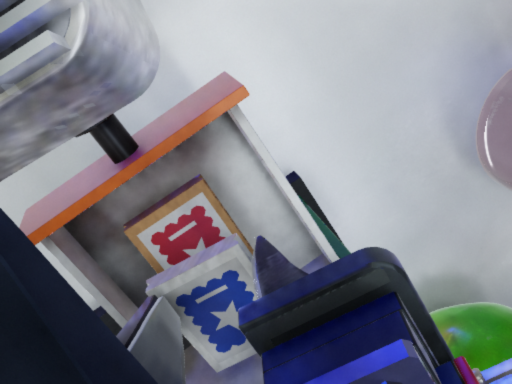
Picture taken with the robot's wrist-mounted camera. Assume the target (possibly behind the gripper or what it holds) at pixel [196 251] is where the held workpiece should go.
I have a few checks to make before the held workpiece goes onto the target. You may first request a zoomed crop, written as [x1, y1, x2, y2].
[50, 74, 360, 384]
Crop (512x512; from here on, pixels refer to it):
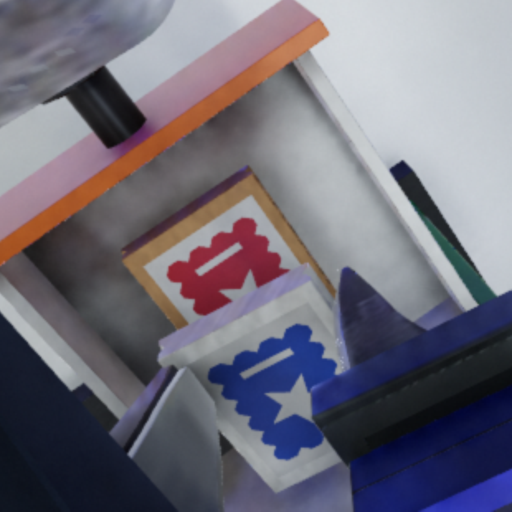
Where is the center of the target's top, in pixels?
(242, 292)
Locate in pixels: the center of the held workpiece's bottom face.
(289, 373)
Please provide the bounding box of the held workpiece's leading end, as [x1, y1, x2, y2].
[158, 260, 409, 471]
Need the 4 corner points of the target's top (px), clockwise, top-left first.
(119, 259), (252, 173), (354, 322), (232, 402)
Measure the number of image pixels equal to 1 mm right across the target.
4.9
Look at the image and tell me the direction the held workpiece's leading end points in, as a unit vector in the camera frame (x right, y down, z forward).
[-0.13, -0.50, 0.85]
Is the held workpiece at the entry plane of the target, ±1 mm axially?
no
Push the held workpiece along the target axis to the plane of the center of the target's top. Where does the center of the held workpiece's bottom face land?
(270, 320)
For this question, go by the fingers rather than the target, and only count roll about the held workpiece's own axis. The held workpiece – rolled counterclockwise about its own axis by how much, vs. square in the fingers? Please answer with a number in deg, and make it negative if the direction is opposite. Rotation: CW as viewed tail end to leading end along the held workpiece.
-1
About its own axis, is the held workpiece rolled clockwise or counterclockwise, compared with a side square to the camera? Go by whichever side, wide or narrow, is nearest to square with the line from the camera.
counterclockwise
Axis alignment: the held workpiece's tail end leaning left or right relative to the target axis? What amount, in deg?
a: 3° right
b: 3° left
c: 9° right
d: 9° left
d
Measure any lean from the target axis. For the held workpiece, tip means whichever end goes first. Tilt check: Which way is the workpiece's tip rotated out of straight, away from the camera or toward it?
The tip is rotated 9° toward the camera.
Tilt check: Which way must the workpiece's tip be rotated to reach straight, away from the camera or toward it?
The tip must be rotated 9° away from the camera.
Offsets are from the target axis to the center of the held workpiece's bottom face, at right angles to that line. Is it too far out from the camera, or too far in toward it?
Too far out from the camera, 8.5 mm.
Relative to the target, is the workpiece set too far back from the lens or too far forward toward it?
Too far back from the lens, 8.5 mm.
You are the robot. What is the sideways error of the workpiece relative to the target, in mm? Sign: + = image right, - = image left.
+3.6 mm
